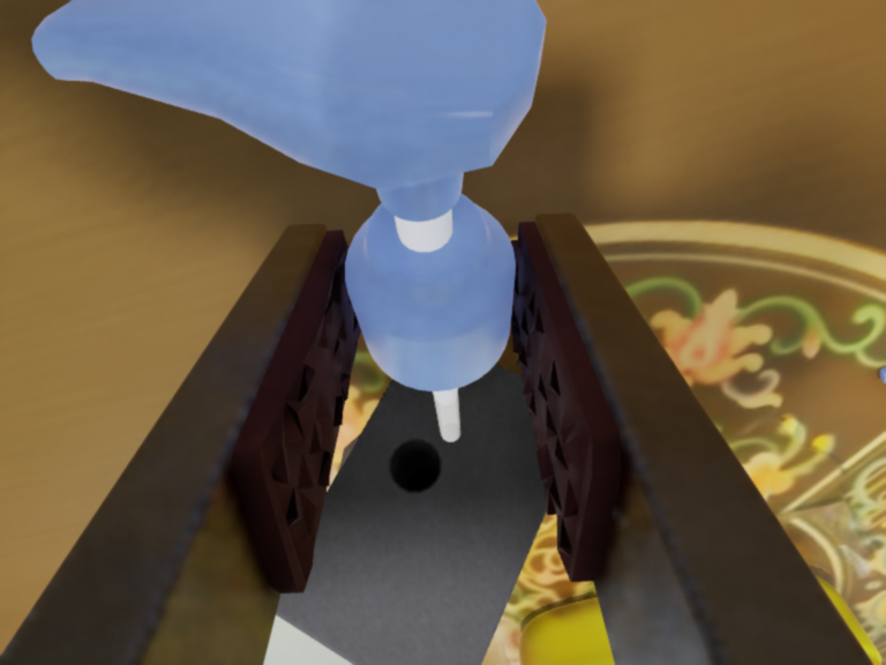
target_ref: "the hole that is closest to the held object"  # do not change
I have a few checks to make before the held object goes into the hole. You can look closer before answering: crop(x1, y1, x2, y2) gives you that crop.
crop(350, 370, 540, 560)
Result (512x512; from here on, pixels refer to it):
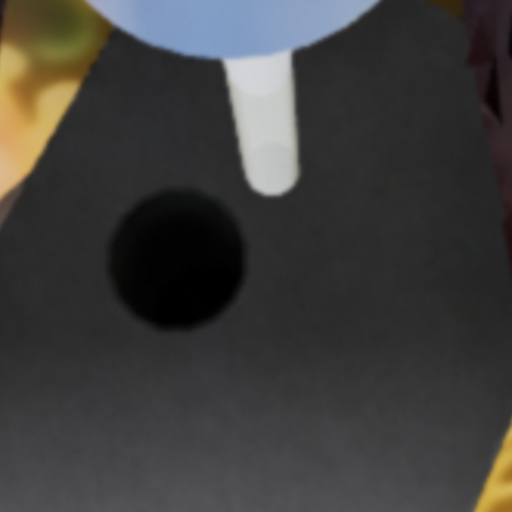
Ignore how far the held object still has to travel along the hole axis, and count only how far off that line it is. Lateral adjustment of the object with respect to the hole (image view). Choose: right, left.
Left
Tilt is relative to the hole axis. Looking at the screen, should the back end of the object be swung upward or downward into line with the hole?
downward
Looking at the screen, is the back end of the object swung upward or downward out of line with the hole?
upward
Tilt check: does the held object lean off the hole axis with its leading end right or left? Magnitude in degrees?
0 degrees
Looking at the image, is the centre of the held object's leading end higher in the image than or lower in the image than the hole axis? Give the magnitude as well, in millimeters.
higher, 7.0 mm
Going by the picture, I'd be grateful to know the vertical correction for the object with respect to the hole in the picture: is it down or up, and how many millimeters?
Down, 7.0 mm
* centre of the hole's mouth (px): (177, 258)
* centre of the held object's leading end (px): (272, 168)
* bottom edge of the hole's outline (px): (175, 327)
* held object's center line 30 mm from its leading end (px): (257, 52)
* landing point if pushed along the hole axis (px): (273, 178)
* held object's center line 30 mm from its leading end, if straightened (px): (259, 66)
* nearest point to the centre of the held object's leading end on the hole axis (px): (173, 250)
